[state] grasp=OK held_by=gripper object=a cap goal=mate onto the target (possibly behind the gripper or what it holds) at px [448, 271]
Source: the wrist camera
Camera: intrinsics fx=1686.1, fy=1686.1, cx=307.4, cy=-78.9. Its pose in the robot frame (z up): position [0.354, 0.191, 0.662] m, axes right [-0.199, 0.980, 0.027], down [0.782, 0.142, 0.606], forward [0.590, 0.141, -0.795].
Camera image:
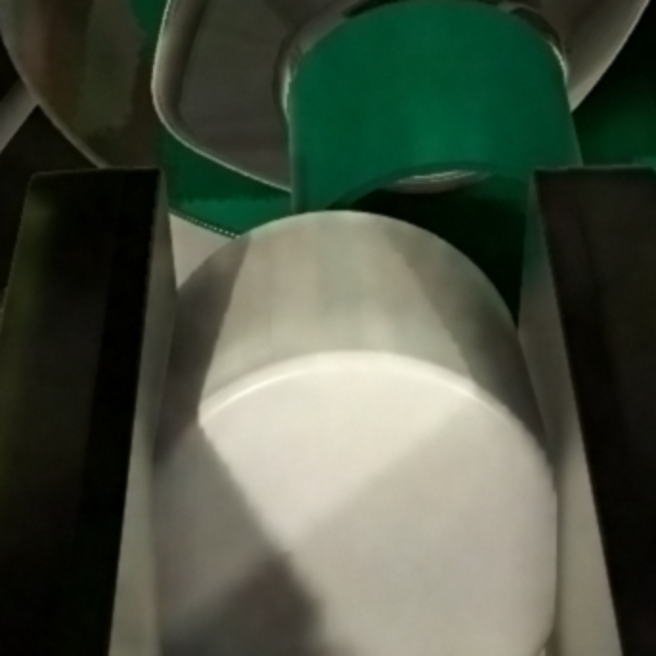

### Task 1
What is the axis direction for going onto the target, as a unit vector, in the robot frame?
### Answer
[0.00, 0.00, -1.00]
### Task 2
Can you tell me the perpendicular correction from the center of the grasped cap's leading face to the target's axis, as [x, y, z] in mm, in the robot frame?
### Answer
[-1.9, 7.5, 0.0]
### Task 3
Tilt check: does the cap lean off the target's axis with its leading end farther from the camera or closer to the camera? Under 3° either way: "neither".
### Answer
Farther
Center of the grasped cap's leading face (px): (335, 387)
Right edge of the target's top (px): (604, 259)
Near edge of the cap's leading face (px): (315, 210)
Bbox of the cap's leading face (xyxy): [144, 209, 525, 556]
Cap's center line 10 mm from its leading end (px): (342, 477)
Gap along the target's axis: 8.7 mm
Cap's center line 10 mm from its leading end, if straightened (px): (342, 533)
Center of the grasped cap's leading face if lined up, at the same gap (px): (461, 381)
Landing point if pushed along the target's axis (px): (329, 276)
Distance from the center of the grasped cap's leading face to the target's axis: 7.7 mm
